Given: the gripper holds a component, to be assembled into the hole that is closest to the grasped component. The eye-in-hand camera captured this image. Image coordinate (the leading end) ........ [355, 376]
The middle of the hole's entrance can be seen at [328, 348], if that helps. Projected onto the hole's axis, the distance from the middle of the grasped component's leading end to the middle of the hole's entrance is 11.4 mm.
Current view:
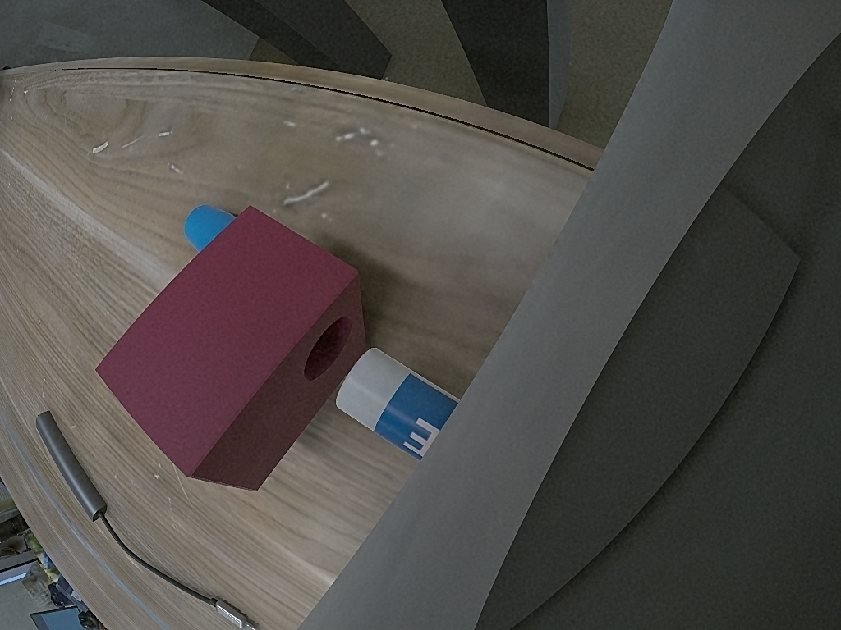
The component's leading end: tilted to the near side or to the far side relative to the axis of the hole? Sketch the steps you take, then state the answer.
If it were straight, the component would be seen about 76° from end-on
It's seen about 77° from end-on
Its tail end leans 77 - 76 = 1° to the far side, so its leading end points to the near side
=> near side
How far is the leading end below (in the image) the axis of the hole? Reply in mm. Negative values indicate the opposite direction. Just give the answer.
2.0
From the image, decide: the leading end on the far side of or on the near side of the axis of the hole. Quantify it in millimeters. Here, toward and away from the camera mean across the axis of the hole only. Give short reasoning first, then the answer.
Leading end at [355, 376], hole at [328, 348]
Gap along the axis ≈ 11.4 mm
Pushed straight in, it lands at [322, 353]
Its miss has a component of 3.0 px to the near side
Scale that way ≈ 1.25 px/mm
Offset = 3.0 / 1.25 = 2.4 mm
=> 2.4 mm to the near side
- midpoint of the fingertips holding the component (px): [473, 437]
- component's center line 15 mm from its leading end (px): [404, 408]
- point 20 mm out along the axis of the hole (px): [388, 389]
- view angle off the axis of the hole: 70 degrees
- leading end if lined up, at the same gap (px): [361, 371]
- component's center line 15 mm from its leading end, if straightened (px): [403, 408]
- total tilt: 2 degrees
